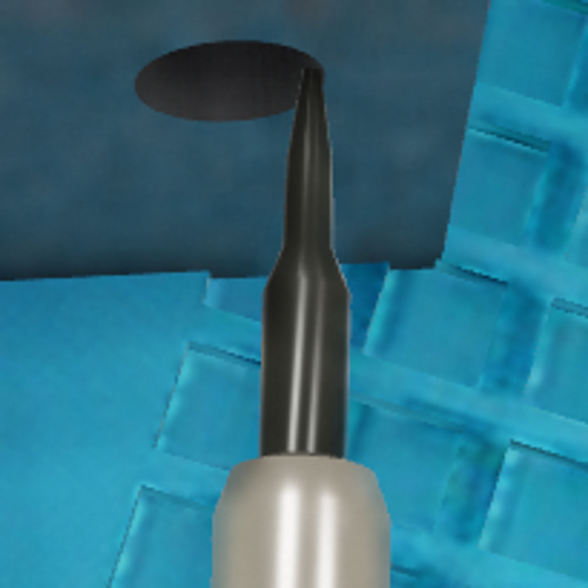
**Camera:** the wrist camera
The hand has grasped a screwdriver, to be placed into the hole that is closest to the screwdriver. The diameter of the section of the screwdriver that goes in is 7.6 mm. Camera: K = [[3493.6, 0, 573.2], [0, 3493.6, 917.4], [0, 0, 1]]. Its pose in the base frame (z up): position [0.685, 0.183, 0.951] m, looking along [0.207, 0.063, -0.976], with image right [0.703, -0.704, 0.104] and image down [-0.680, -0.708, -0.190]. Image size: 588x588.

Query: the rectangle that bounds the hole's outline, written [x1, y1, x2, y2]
[133, 40, 325, 121]

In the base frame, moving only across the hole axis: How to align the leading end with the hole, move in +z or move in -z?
-z

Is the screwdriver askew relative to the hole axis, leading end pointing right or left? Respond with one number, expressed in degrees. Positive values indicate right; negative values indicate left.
6

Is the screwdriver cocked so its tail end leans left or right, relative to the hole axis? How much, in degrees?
left, 6 degrees

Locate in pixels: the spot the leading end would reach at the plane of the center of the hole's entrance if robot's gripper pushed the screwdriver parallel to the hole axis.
(309, 47)

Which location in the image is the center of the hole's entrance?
(230, 82)

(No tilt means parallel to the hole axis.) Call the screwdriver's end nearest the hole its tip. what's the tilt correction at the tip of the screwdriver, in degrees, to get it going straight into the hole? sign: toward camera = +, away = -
-3°

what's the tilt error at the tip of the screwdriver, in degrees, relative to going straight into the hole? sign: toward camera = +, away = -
+3°

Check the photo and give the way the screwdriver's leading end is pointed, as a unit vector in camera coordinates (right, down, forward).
[0.01, -0.99, 0.14]

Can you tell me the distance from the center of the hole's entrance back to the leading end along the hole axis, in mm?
1 mm

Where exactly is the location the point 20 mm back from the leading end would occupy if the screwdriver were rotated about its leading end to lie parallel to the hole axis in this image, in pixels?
(348, 512)

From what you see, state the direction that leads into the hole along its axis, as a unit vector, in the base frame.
[0.64, 0.77, 0.00]

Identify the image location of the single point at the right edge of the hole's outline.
(325, 76)

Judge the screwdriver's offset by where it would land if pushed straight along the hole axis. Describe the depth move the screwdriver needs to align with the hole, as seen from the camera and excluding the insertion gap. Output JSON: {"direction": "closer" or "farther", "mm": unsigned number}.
{"direction": "farther", "mm": 3}

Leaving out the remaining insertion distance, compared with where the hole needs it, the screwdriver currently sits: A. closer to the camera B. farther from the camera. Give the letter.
A

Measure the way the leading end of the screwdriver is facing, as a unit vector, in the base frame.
[0.71, 0.70, 0.06]

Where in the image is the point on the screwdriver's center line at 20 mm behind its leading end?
(302, 520)

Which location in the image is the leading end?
(311, 70)
